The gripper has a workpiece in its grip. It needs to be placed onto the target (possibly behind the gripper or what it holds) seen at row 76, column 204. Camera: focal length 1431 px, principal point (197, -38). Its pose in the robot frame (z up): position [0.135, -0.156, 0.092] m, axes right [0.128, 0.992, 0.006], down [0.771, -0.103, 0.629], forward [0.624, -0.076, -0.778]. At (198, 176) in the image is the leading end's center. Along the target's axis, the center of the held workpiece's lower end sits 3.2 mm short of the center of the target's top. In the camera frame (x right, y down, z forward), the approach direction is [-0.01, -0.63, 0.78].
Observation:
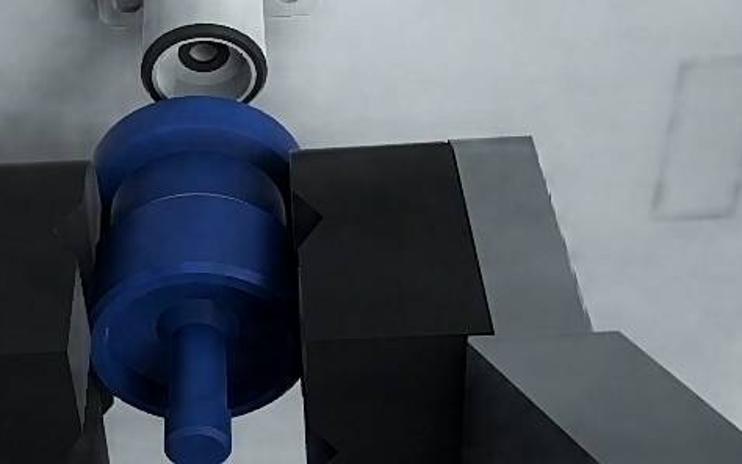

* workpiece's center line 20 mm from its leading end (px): (197, 420)
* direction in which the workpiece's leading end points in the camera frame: [0.00, -0.55, 0.84]
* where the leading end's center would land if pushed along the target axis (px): (197, 141)
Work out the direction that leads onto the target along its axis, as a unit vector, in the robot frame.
[0.00, 0.00, -1.00]
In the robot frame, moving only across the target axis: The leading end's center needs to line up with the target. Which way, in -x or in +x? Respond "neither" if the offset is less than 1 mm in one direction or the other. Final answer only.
-x
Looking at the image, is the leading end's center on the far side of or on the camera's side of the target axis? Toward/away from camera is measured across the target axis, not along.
far side
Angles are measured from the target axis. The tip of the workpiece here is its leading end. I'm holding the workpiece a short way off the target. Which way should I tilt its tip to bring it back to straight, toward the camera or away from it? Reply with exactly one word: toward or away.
toward
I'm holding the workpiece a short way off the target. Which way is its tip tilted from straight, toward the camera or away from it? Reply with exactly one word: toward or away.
away
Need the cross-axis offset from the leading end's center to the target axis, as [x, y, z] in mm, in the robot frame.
[-6.0, 1.2, 0.0]
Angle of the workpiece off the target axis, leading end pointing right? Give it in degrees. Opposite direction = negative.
0
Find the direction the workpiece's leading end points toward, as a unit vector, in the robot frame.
[0.10, -0.01, -1.00]
